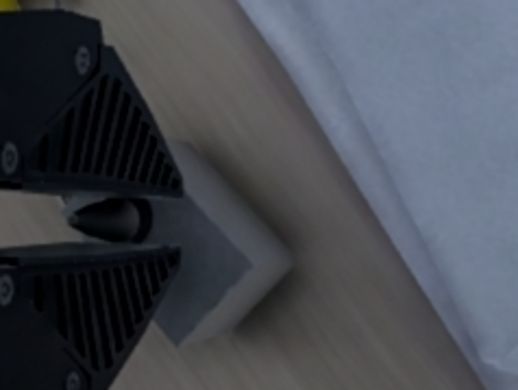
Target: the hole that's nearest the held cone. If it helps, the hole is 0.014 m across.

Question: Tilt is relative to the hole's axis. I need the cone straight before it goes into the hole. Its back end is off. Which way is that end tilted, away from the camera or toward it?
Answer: Away from the camera.

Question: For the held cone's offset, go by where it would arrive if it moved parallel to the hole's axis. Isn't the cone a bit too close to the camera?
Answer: Yes

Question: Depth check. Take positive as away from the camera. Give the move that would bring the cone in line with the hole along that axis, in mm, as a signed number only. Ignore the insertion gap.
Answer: +6.4

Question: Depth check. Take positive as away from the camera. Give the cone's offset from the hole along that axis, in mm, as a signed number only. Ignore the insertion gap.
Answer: -6.4
